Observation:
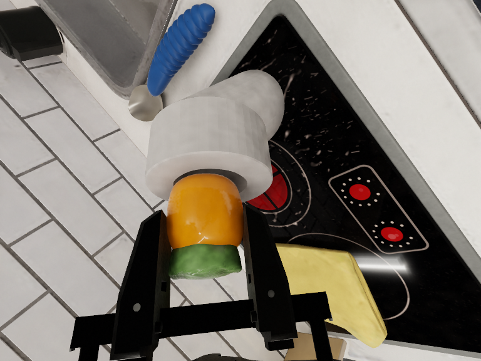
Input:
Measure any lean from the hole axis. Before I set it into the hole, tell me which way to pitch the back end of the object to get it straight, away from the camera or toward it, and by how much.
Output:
Toward the camera by 2°
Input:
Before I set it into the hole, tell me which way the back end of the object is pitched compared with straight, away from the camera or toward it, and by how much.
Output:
Away from the camera by 2°
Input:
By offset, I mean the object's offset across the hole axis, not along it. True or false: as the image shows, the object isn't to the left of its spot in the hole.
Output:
False
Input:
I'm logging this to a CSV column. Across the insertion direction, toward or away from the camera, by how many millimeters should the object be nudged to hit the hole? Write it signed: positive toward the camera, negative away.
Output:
-4.2
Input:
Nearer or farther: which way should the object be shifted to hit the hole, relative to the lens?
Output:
Farther
